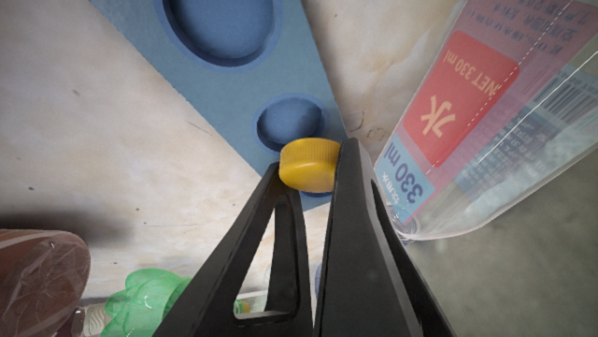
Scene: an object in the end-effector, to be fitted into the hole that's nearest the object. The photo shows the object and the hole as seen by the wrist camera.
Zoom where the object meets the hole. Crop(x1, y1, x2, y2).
crop(210, 50, 390, 230)
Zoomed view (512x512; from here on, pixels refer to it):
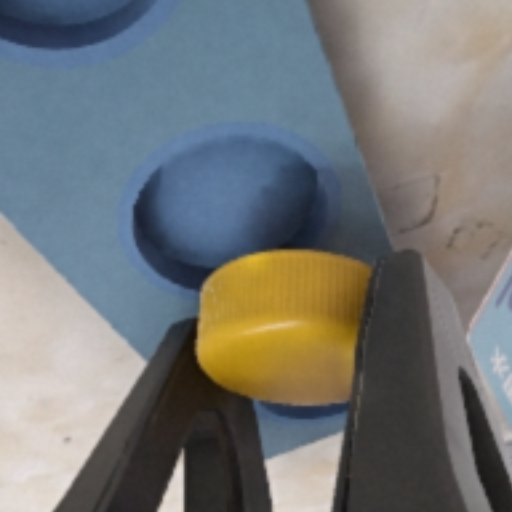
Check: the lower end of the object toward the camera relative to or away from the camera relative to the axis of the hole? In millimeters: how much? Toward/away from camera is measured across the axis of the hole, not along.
5.6 mm away
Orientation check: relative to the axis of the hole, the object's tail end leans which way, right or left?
left
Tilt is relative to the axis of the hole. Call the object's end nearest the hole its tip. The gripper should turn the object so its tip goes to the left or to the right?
So the tip goes to the left.
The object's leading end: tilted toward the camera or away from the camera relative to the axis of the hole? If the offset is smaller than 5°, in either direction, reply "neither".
toward
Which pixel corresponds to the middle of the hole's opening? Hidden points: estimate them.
(231, 223)
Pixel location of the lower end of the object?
(299, 304)
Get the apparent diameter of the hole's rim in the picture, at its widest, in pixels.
197
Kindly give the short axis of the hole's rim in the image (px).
154
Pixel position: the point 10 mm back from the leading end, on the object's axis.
(296, 365)
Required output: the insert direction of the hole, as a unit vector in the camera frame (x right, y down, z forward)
[-0.17, -0.75, 0.64]
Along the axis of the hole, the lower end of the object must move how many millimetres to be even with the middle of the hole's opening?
15.8 mm
